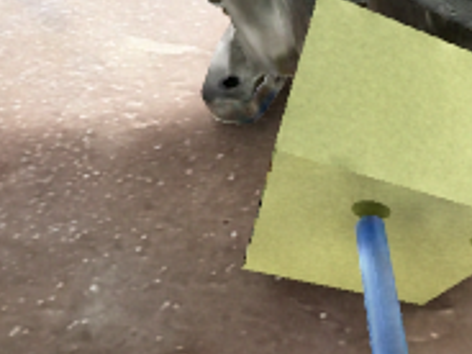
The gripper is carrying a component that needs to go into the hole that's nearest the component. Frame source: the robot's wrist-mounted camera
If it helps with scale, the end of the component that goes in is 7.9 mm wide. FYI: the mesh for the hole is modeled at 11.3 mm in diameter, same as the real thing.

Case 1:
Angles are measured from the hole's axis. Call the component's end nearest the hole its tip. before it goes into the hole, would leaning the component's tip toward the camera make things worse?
no
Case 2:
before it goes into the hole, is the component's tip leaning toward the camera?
no
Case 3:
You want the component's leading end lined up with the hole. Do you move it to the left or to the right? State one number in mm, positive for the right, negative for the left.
0.2
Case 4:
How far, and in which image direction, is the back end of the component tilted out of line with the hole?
13.8° to the right
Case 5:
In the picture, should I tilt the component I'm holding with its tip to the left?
No
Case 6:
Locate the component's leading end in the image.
(369, 221)
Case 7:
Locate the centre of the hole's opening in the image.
(371, 210)
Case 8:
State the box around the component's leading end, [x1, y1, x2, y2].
[354, 212, 383, 229]
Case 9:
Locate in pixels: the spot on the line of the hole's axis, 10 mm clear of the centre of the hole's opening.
(366, 243)
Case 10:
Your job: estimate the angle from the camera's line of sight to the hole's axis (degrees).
61.3°
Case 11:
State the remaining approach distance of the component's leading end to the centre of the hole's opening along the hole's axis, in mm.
4.7 mm
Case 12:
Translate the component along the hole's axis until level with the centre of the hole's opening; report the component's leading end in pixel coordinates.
(371, 206)
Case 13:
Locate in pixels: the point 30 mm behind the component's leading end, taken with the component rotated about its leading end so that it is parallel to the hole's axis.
(353, 333)
